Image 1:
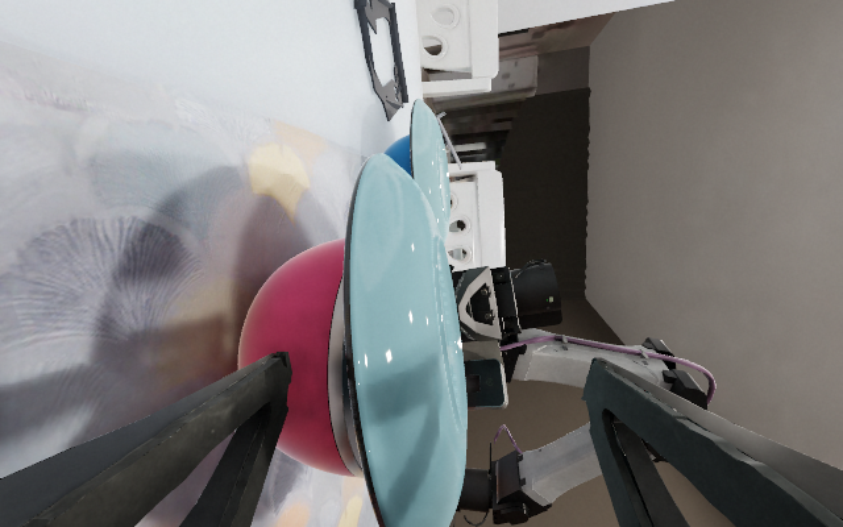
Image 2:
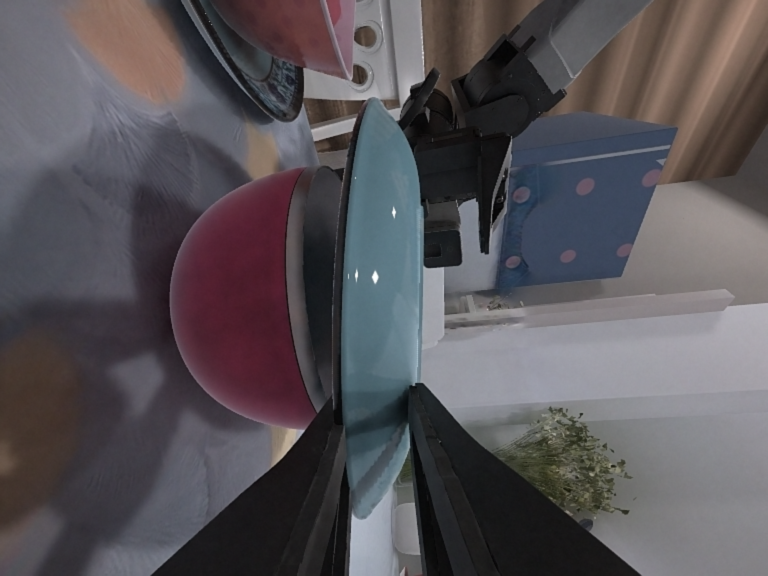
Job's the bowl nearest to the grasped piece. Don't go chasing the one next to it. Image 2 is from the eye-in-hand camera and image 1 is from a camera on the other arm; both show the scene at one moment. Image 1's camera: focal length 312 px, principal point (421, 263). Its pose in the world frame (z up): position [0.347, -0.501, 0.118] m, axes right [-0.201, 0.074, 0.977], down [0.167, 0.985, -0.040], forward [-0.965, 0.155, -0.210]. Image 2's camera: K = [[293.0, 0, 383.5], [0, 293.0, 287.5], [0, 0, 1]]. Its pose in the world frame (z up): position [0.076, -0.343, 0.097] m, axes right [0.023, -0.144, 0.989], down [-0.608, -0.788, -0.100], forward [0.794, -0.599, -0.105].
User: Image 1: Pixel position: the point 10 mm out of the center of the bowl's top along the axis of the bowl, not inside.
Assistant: (409, 345)
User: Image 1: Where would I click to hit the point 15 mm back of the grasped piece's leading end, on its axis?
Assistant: (442, 328)
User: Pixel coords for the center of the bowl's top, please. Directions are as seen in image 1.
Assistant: (392, 344)
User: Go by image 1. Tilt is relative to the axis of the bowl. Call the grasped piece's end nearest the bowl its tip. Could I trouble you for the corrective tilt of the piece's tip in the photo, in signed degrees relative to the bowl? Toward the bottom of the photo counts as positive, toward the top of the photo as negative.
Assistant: -6.8°
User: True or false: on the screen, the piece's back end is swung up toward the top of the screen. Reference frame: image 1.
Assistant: True
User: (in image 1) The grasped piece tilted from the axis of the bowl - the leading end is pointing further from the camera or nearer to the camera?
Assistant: Nearer
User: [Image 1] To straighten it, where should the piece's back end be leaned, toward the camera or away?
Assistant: It should be leaned toward the camera.
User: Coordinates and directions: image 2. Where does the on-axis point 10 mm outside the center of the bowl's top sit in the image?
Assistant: (369, 292)
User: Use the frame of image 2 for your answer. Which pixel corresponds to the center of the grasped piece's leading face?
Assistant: (379, 301)
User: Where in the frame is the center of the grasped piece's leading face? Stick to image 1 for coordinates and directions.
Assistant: (414, 331)
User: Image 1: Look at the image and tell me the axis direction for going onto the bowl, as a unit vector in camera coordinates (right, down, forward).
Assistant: [-0.98, 0.04, 0.21]
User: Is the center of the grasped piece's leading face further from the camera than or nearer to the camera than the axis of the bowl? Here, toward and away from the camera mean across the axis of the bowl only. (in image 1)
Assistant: Nearer
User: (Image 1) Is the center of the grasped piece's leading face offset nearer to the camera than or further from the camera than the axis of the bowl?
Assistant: Nearer
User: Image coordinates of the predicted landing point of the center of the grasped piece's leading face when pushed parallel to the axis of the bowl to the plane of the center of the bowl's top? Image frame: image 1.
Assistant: (388, 331)
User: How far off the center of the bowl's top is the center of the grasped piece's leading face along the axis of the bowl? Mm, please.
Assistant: 13.9 mm
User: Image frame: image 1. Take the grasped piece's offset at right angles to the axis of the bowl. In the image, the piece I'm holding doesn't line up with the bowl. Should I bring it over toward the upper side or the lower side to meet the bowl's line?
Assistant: lower
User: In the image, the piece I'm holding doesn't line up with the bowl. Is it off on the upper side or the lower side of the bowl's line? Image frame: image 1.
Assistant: upper
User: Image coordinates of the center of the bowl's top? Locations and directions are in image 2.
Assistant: (349, 294)
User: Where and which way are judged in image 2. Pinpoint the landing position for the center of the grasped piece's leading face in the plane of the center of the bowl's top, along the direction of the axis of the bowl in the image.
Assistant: (354, 304)
